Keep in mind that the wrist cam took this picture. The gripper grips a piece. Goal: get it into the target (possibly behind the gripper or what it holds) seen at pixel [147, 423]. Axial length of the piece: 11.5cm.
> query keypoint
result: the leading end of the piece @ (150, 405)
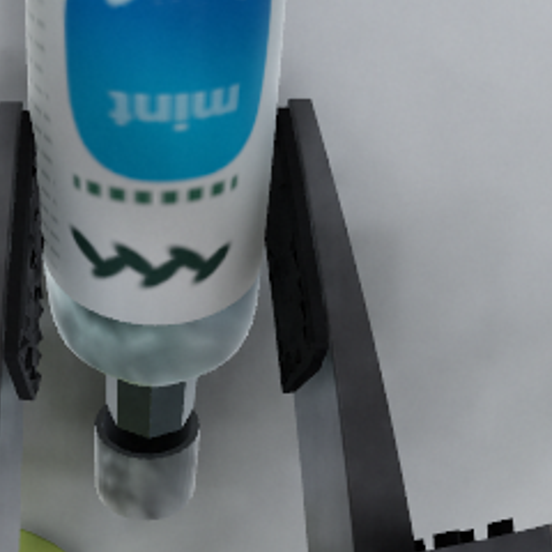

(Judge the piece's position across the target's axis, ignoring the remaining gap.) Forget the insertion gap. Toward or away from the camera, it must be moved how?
Away from the camera
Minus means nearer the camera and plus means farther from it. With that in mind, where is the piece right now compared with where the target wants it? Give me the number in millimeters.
-1.9 mm
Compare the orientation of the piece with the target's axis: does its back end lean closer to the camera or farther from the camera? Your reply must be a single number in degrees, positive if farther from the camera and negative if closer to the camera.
-9
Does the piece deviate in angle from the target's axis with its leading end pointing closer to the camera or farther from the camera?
Farther
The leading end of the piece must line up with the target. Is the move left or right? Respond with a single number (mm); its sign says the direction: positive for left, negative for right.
0.5
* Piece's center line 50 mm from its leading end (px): (154, 228)
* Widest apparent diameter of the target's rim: 89 px
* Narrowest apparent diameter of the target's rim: 58 px
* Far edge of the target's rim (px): (148, 395)
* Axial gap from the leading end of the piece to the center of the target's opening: 7.4 mm
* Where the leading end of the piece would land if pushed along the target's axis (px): (149, 428)
